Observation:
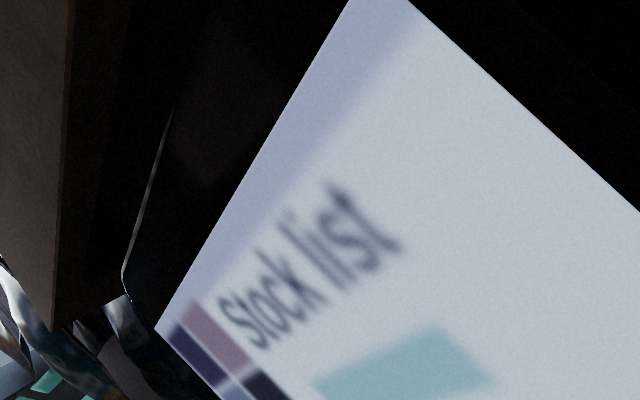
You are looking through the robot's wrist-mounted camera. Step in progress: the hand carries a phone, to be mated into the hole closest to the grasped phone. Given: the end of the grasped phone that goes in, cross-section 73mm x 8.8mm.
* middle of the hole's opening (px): (146, 145)
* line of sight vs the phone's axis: 66°
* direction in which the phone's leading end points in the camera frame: [-0.71, -0.70, 0.06]
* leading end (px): (171, 159)
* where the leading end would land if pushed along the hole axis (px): (162, 147)
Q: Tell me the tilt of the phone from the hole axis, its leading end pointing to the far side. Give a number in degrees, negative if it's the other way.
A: -4
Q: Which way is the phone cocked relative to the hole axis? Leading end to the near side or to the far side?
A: near side
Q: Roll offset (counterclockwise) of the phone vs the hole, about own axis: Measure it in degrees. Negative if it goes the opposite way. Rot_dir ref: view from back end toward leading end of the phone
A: 1
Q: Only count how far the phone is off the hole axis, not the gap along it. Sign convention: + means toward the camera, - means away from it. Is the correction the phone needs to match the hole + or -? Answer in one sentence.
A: The correction is +.
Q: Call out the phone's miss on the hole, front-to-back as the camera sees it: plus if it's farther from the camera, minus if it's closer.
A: +2.4 mm
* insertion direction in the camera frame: [-0.64, -0.76, 0.16]
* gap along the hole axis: 2.2 mm
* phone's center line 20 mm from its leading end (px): (276, 265)
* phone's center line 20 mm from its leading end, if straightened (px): (262, 277)
